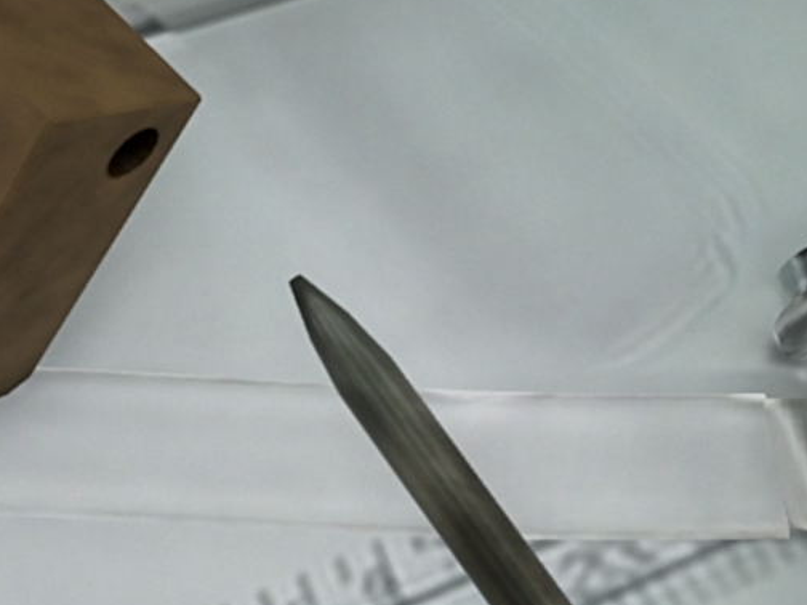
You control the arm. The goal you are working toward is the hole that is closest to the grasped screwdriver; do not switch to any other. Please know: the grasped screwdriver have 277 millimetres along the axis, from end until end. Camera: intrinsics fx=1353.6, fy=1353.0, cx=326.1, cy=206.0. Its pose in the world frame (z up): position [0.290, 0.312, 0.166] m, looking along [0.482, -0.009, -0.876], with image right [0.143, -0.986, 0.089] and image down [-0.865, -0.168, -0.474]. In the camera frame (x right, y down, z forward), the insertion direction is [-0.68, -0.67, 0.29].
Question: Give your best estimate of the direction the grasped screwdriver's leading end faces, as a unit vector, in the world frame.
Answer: [0.72, 0.69, 0.12]
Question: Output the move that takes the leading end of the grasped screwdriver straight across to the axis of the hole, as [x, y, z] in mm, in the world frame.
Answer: [-0.8, 0.7, -5.6]
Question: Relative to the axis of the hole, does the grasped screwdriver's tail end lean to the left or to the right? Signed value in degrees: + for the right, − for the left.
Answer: -9
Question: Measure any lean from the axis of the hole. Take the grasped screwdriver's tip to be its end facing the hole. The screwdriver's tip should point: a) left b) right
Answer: a
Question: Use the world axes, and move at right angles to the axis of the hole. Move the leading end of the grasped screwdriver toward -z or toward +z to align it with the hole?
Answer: -z
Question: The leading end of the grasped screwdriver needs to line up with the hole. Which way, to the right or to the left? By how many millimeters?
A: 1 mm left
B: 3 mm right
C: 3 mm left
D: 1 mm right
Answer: C
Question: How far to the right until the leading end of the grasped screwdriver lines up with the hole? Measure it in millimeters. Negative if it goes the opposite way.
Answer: -3
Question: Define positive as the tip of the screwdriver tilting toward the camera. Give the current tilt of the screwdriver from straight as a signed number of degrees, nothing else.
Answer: 4
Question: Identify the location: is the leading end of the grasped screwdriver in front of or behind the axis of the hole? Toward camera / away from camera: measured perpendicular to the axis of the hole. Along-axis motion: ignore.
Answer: In front
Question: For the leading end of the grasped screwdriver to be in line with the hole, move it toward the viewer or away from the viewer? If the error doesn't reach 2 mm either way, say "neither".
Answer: Away
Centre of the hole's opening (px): (133, 152)
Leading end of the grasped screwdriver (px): (294, 277)
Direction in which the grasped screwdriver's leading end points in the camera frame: [-0.57, -0.79, 0.23]
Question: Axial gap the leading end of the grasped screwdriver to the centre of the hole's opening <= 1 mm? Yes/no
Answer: No
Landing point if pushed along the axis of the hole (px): (139, 119)
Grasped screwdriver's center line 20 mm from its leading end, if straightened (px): (435, 421)
